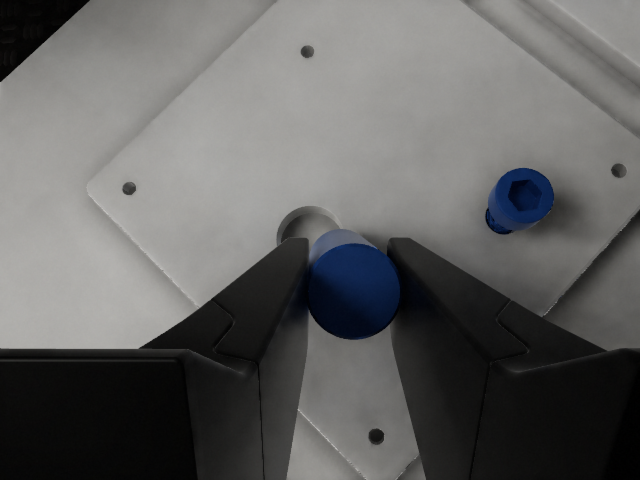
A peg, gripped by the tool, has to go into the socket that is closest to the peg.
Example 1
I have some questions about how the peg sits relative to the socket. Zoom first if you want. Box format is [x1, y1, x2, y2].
[240, 120, 520, 400]
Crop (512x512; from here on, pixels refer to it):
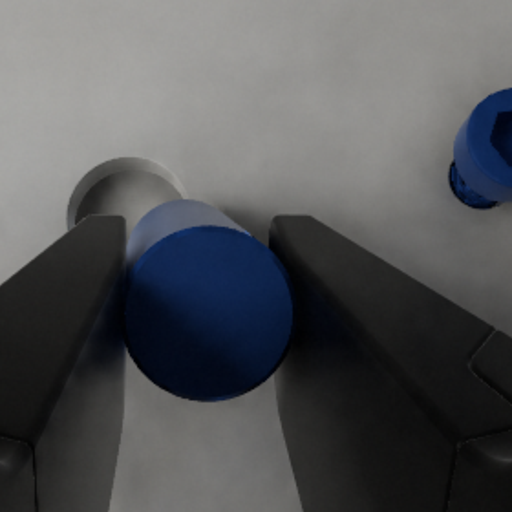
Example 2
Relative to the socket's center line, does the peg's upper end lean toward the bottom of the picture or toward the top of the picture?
down
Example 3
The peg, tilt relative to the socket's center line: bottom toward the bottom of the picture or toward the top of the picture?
up
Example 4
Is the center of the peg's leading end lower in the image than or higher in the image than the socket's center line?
lower
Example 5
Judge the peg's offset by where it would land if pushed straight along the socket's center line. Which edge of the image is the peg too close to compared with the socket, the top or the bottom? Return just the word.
bottom
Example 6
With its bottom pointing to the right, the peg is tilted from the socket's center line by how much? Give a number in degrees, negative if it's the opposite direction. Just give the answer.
-4
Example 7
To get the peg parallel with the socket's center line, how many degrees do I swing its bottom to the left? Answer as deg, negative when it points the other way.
-4
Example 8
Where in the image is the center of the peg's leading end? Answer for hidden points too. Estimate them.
x=184, y=257
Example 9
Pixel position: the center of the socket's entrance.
x=128, y=216
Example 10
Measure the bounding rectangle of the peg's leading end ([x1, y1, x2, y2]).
[125, 199, 243, 315]
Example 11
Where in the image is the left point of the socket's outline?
x=67, y=216
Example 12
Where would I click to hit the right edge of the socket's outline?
x=189, y=215
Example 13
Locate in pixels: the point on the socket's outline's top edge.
x=128, y=156
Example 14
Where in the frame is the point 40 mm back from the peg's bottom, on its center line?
x=202, y=300
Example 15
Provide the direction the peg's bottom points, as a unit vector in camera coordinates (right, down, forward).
[-0.01, -0.07, 1.00]
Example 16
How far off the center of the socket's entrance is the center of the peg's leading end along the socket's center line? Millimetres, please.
Can't tell exactly when looking along the axis: roughly 0 to 13 mm. A look from the side would help.
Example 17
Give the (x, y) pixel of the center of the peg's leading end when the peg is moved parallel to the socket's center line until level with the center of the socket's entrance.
x=185, y=261
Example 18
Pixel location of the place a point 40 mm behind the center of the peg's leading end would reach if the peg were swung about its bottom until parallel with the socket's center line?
x=170, y=190
